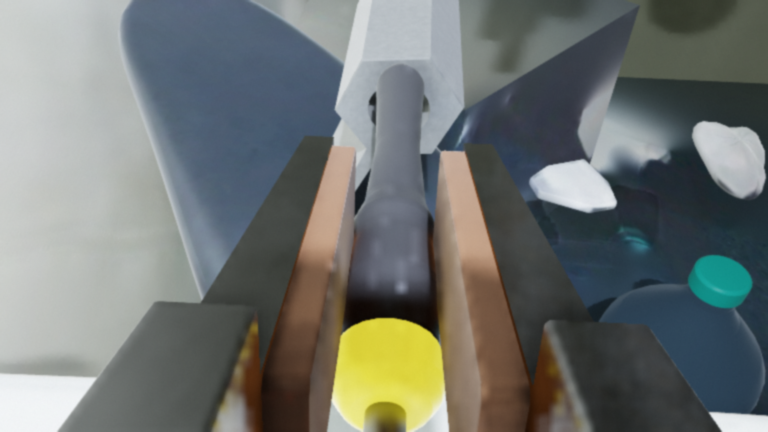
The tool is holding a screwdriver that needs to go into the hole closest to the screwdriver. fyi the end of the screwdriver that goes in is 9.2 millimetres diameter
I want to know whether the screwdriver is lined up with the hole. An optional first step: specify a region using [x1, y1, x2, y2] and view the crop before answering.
[270, 0, 520, 250]
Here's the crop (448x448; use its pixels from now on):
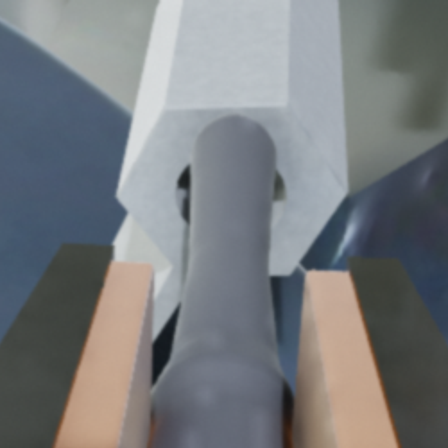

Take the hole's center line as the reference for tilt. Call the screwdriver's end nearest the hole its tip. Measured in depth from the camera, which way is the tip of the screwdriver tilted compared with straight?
Away from the camera

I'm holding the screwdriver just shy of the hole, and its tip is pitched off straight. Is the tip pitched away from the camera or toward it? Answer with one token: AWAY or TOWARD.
AWAY

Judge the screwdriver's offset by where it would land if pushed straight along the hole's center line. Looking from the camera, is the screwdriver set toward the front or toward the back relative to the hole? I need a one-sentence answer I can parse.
It is set toward the front.

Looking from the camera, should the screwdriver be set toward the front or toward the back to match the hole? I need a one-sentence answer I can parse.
It should be set toward the back.

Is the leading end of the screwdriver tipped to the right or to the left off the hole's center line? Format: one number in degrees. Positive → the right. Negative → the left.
-1

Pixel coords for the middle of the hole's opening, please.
(230, 197)

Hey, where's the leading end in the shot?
(234, 138)

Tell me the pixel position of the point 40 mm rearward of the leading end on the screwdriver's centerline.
(224, 354)

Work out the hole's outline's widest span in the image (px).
112 px

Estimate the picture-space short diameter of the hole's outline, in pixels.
94 px

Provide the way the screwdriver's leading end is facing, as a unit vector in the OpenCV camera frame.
[0.04, -0.62, 0.78]

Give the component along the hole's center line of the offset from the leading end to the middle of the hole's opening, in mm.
1.7 mm

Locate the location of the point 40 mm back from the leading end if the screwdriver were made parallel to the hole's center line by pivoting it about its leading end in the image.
(214, 382)

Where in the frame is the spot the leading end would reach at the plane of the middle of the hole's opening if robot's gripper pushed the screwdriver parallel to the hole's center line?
(235, 130)
